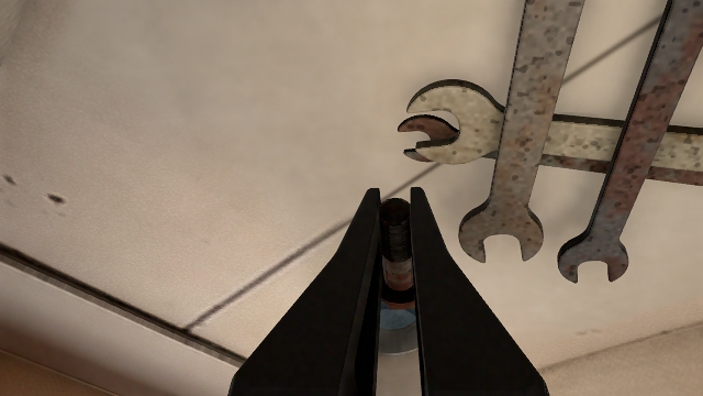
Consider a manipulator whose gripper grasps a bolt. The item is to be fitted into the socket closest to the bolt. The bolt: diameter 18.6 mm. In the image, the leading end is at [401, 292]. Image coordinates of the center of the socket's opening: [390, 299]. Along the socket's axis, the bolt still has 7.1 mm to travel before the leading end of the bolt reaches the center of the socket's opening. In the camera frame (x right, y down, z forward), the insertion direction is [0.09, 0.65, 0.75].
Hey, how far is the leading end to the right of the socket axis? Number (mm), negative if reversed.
3.6
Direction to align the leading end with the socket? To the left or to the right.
left
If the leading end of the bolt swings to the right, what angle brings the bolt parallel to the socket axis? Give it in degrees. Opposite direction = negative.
-1
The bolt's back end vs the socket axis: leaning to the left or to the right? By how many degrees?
1° left
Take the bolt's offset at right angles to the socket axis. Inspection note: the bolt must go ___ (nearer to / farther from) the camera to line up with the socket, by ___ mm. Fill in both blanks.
Farther from, 1.7 mm
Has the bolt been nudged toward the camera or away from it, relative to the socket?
Toward it
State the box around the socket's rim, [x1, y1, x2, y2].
[357, 271, 423, 328]
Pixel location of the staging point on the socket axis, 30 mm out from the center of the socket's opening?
[387, 247]
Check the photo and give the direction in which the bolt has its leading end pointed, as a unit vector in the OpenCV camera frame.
[0.11, 0.64, 0.76]
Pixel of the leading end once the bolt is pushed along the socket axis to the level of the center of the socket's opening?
[401, 303]
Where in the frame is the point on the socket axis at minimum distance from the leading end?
[389, 288]
